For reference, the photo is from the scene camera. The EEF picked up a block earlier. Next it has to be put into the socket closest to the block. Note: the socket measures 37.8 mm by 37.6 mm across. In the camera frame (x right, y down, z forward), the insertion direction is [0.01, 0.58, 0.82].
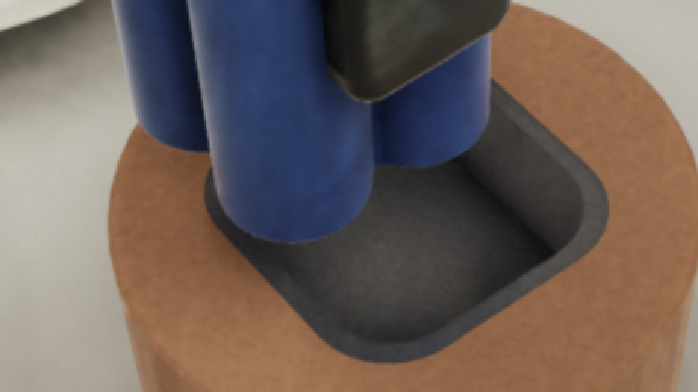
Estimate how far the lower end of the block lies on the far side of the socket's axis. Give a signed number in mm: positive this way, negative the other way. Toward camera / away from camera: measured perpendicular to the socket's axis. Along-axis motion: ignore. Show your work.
Leading end at (310, 105), socket at (405, 197)
Gap along the axis ≈ 15.0 mm
Pushed straight in, it lands at (317, 184)
Its miss has a component of 17.7 px away from the camera
Scale that way ≈ 6.09 px/mm
Offset = 17.7 / 6.09 = 2.9 mm
Final answer: +2.9
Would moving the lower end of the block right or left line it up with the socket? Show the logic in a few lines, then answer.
Leading end at (310, 105), socket at (405, 197)
Gap along the axis ≈ 15.0 mm
Pushed straight in, it lands at (317, 184)
Its miss has a component of 86.9 px left
Scale that way ≈ 7.87 px/mm
Offset = 86.9 / 7.87 = 11.0 mm
Final answer: Right
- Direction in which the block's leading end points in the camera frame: [0.01, 0.59, 0.81]
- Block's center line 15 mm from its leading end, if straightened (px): (302, 18)
